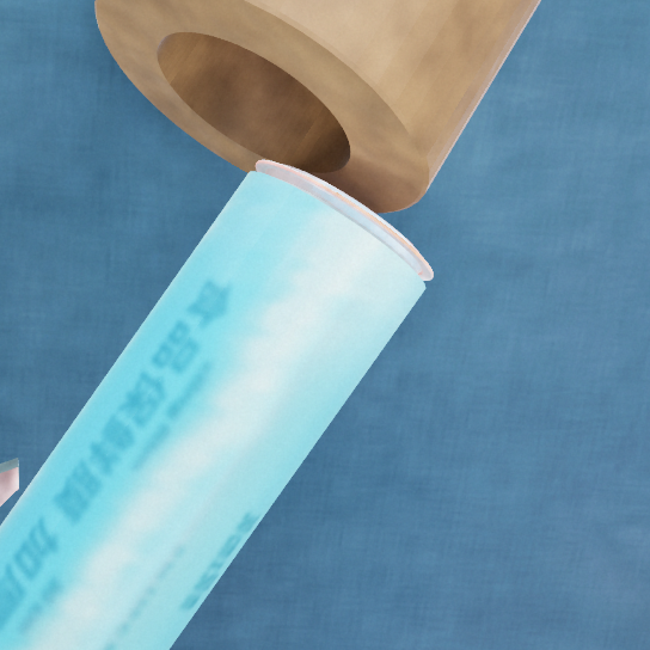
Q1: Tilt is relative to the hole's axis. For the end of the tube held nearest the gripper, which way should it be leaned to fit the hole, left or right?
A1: right
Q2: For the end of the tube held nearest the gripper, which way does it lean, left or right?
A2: left
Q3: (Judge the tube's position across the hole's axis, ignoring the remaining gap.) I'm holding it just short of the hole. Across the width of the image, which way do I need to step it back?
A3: To the left.
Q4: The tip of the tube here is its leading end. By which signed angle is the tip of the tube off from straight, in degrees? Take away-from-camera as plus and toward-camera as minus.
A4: -9°
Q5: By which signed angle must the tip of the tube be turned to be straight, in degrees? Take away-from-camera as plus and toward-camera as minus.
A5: +9°
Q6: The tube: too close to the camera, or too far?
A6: Too far
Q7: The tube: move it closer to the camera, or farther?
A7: Closer
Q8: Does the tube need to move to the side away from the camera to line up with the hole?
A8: No
